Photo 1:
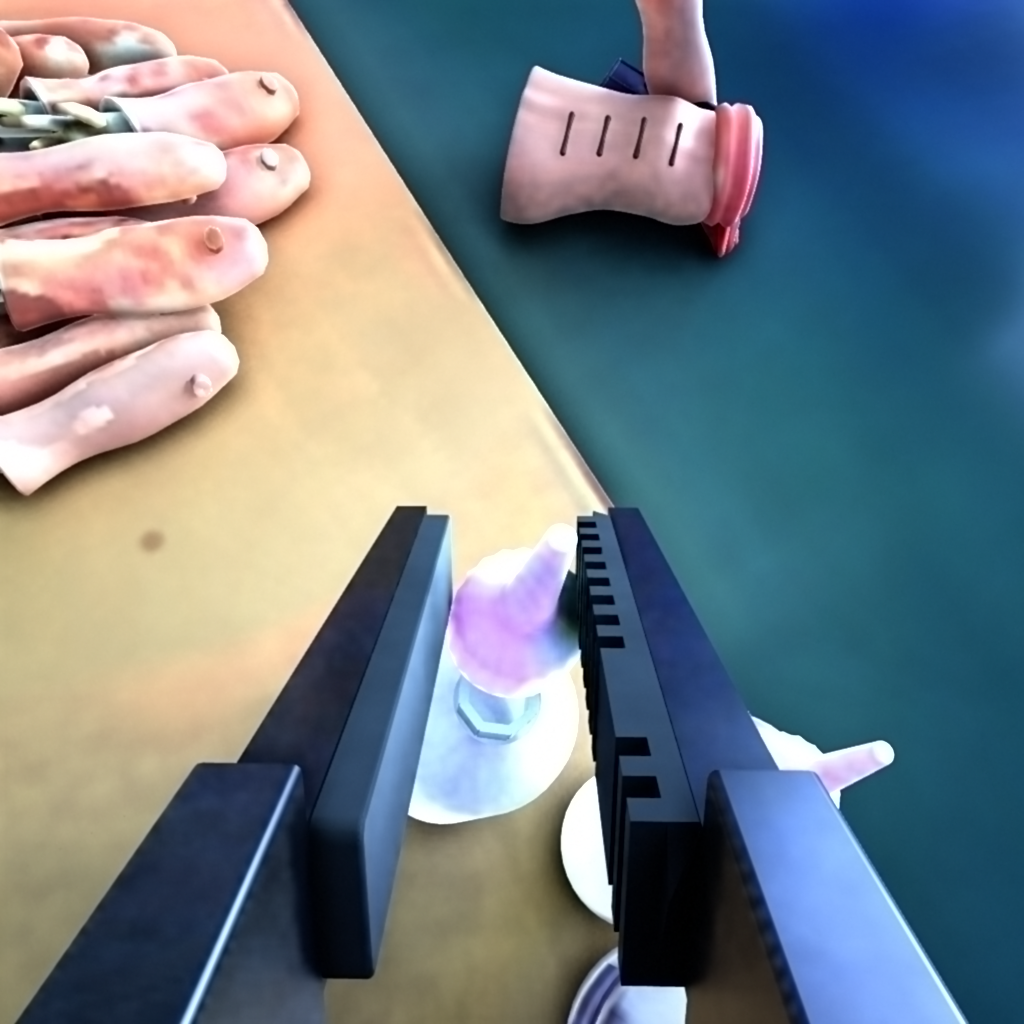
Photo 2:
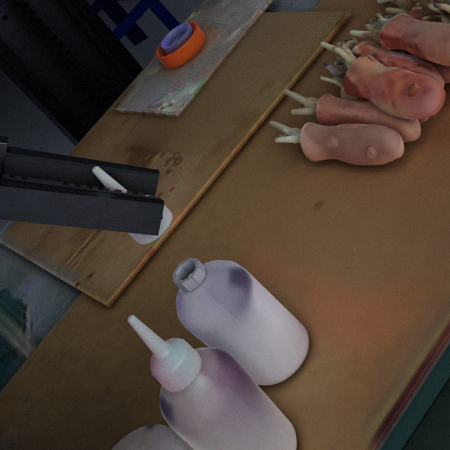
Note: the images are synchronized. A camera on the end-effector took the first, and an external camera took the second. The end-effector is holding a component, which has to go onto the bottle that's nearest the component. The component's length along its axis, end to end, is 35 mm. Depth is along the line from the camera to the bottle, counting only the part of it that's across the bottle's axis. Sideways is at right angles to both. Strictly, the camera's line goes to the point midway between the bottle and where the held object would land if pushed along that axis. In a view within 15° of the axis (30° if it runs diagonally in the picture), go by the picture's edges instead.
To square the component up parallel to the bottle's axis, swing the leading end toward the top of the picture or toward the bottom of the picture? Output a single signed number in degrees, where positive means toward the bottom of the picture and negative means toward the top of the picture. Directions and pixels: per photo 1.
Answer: 1

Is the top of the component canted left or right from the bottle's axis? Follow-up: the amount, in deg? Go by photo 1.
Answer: right, 1 degree

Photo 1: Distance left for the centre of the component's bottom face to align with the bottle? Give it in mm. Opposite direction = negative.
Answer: -0.6

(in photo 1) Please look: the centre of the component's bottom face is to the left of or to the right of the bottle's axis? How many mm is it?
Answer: left, 0.6 mm

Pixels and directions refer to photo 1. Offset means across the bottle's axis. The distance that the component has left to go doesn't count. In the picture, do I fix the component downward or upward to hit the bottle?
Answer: Fix it downward in the picture.
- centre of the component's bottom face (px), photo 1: (510, 633)
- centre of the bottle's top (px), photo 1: (499, 692)
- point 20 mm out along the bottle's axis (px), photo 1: (513, 662)
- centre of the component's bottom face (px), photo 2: (155, 228)
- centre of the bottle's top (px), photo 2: (185, 270)
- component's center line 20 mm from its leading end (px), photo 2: (121, 194)
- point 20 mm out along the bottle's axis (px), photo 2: (154, 238)
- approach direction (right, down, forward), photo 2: [0.55, 0.62, 0.56]
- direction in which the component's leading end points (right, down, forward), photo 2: [0.56, 0.61, 0.57]
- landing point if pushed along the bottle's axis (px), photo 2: (191, 264)
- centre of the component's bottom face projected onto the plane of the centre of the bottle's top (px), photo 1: (495, 672)
